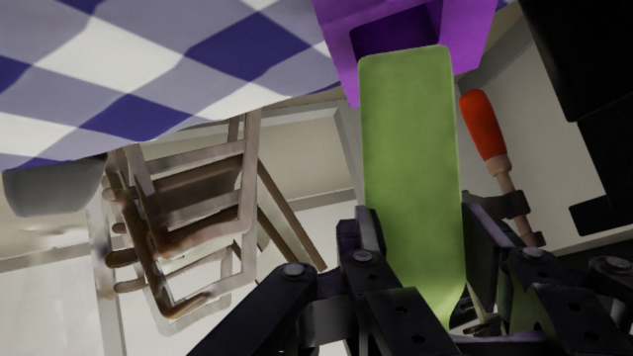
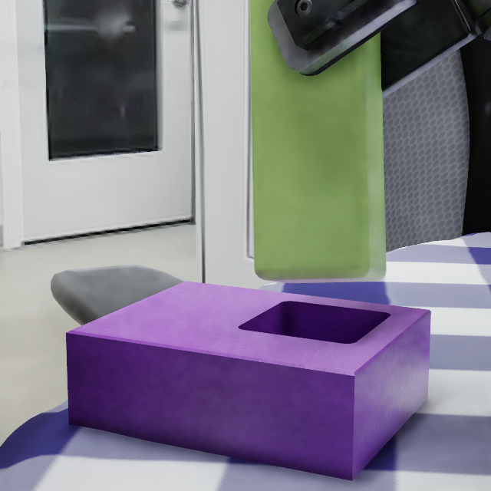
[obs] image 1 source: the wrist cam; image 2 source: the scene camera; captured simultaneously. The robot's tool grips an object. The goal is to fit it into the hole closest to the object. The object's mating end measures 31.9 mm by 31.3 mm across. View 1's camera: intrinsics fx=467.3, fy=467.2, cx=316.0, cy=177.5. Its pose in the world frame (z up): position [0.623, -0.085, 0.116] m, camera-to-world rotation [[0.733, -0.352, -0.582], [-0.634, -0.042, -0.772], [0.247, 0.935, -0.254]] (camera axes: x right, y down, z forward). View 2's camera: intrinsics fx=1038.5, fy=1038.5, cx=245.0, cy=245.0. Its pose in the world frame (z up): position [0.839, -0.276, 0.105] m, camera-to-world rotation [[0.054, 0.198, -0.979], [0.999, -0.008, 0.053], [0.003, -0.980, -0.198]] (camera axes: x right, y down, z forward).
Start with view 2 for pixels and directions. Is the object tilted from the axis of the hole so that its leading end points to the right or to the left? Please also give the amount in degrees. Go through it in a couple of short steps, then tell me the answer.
Leading end at [322, 281]
50 mm back along its center line: [319, 101]
If it were straight, that would be at [325, 98]
The difference has a component of 6.9 px to the left
At about 3.68 px/mm, that's 6.9 / 3.68 = 1.9 mm
Its tail end leans asin(1.9 / 50) = 2° that way, so its leading end points to the right
So: 2 deg right
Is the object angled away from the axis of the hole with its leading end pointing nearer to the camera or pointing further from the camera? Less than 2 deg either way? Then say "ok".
Nearer
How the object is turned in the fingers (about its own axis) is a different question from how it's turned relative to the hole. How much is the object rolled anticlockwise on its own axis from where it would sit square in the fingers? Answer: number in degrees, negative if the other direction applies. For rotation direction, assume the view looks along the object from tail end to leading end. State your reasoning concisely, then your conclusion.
Across its leading end, its midline runs from [269, 282] to [377, 279]
Square in the fingers, that would run from [277, 282] to [371, 279]
So it's rolled about 19° anticlockwise
So: +19
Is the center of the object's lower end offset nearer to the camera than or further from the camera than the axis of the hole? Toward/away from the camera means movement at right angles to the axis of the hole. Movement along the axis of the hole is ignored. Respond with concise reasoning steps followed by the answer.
View 2: leading end at [322, 281], hole at [316, 320]
View 1: leading end at [407, 61], hole at [396, 37]
Let g be the gap along the axis, d the offset away from view 2's camera, and s the offset to the right in view 2
s ≈ 1.6 mm
In view 2 it looks 10.9 mm out along the axis: 0.96 g + 0.27 d = 10.9
In view 1 it looks 0.7 mm across the axis (right is positive): -0.97 d - 0.25 s = 0.7
Solving: g = 11.7 mm, d = -1.1 mm
So: Nearer
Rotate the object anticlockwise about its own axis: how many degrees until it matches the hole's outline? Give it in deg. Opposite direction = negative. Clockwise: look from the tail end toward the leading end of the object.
-9
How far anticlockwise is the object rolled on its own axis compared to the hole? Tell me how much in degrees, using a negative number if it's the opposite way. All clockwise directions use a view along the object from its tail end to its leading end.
+9
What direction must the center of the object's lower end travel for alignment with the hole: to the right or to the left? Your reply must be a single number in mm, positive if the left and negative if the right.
+1.6
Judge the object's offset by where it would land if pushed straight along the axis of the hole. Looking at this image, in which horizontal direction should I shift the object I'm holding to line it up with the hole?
To the left.
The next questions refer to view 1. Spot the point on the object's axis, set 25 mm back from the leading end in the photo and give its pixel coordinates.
[411, 127]
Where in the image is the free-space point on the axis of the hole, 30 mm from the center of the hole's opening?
[420, 107]
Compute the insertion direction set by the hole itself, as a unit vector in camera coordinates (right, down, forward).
[-0.25, -0.94, 0.25]
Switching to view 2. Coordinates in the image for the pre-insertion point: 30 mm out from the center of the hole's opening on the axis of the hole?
[318, 214]
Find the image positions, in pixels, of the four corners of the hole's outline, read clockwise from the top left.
[234, 328], [285, 300], [394, 313], [352, 344]
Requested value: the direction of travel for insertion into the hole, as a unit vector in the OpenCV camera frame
[0.00, 0.98, 0.20]
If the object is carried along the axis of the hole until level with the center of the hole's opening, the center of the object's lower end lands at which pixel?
[321, 321]
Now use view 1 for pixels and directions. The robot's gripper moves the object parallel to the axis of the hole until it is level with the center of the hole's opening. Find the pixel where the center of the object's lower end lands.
[397, 34]
